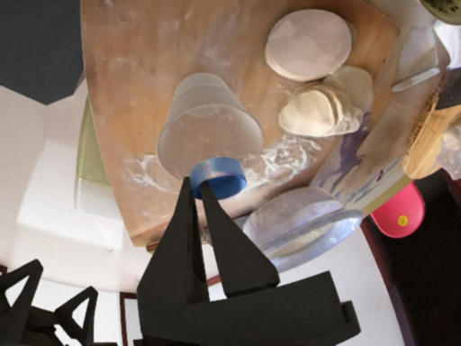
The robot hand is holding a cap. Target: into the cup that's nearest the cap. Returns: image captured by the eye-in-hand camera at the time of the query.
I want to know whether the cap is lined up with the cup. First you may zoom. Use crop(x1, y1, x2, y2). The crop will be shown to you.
crop(80, 20, 300, 240)
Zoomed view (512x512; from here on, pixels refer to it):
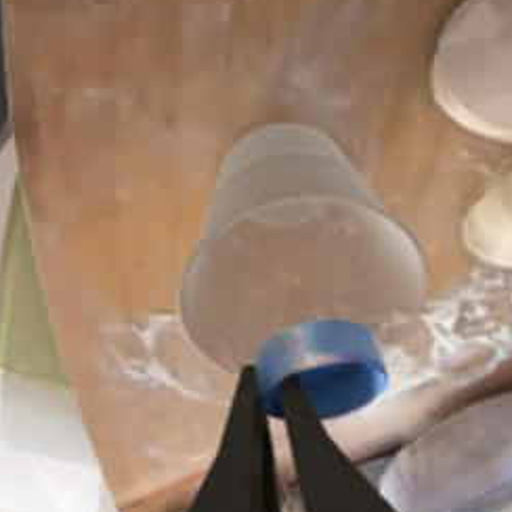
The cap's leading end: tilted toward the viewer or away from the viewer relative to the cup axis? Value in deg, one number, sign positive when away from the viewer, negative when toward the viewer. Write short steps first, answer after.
If it were straight, the cap would be seen about 50° from end-on
It's seen about 61° from end-on
Its back end leans 61 - 50 = 11° away from the viewer, so its leading end points toward the viewer
Answer: -11
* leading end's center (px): (316, 353)
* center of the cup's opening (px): (306, 306)
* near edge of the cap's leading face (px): (310, 319)
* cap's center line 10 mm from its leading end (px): (322, 386)
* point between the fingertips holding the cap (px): (269, 375)
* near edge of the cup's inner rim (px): (287, 202)
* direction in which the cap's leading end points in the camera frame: [-0.20, -0.86, 0.47]
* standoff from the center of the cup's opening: 17.9 mm
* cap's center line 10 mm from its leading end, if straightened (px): (322, 383)
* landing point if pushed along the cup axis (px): (307, 306)
